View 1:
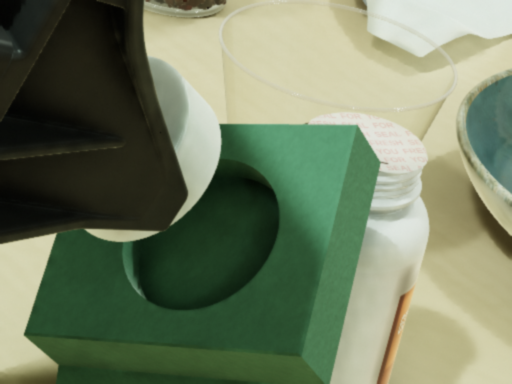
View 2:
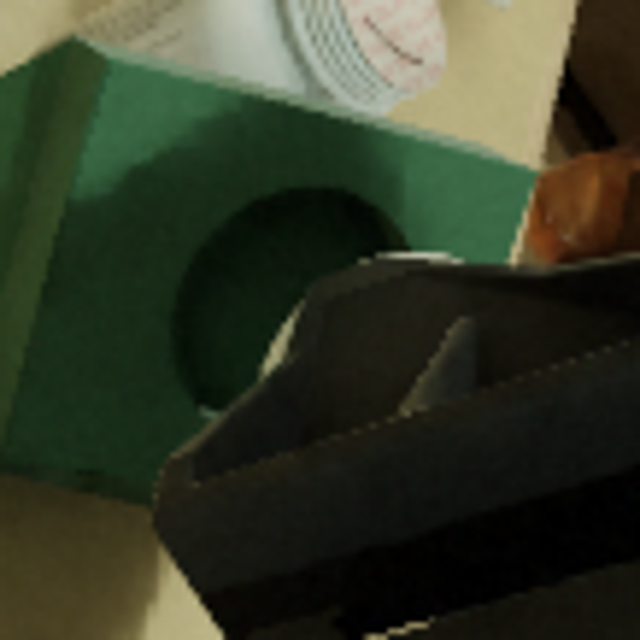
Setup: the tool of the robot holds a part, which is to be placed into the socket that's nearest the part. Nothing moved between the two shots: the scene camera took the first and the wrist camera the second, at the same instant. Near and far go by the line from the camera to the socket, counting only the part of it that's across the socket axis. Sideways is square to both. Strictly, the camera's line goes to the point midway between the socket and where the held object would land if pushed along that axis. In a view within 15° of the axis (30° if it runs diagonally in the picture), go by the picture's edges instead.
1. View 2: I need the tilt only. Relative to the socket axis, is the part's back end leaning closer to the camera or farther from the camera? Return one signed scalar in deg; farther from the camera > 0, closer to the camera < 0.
-3
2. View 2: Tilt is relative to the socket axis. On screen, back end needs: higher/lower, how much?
Higher, 3°
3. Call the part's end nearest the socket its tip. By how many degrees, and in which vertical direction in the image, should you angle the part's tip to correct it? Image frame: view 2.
3° down
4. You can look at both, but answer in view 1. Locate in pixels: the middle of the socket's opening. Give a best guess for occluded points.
(199, 232)
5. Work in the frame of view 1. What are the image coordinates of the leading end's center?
(143, 163)
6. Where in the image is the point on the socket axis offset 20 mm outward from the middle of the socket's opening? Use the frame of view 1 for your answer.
(168, 196)
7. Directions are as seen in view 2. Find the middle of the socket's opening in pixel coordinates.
(299, 317)
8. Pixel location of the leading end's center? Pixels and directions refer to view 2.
(396, 392)
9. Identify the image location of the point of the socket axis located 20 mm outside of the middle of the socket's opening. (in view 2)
(349, 359)
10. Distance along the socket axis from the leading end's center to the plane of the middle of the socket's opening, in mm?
35.9 mm
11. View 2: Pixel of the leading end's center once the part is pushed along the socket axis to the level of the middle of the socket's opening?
(301, 313)
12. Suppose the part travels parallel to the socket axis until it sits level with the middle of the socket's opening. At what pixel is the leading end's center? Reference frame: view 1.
(200, 230)
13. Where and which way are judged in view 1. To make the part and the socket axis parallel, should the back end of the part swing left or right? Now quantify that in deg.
Right, 3 degrees
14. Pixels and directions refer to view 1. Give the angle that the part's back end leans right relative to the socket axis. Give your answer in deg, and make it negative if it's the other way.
-3
